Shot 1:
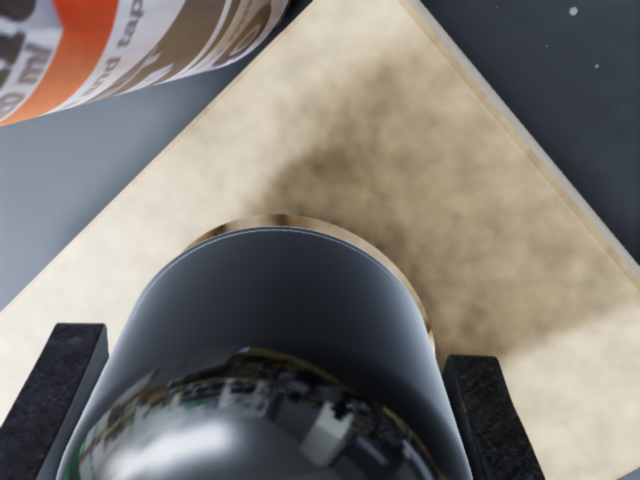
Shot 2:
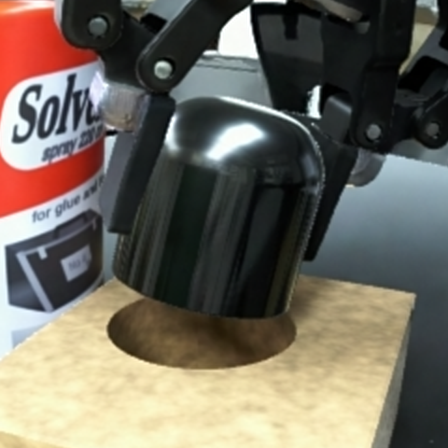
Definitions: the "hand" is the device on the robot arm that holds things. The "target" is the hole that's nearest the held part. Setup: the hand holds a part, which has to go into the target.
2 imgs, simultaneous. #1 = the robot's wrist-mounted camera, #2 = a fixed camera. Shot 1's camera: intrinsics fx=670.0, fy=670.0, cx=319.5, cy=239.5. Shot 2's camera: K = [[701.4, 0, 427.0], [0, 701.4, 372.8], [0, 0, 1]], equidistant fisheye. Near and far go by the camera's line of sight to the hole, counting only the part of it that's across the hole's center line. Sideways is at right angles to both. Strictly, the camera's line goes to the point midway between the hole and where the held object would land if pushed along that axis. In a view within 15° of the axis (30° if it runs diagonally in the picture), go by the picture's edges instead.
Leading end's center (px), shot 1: (276, 370)
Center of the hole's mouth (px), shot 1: (287, 353)
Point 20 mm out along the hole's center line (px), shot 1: (259, 412)
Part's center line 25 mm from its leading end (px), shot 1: (270, 468)
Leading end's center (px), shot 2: (200, 284)
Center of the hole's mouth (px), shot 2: (201, 325)
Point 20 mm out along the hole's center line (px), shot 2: (204, 259)
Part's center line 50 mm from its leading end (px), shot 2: (247, 112)
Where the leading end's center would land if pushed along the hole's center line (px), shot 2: (199, 321)
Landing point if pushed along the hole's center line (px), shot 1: (291, 339)
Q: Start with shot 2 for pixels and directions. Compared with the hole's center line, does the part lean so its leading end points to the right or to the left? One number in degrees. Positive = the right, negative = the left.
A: -11
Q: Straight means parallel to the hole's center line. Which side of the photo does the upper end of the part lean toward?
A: The right.
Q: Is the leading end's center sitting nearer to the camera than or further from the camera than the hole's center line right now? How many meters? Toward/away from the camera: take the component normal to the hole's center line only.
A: Further, 0.0031 m
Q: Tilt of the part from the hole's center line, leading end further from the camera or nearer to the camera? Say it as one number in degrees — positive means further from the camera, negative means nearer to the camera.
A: -4
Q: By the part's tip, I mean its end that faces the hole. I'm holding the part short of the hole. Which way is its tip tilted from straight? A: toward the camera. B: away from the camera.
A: A
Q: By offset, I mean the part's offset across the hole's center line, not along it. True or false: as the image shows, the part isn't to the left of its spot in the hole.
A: False
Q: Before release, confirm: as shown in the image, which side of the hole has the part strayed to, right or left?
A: Left
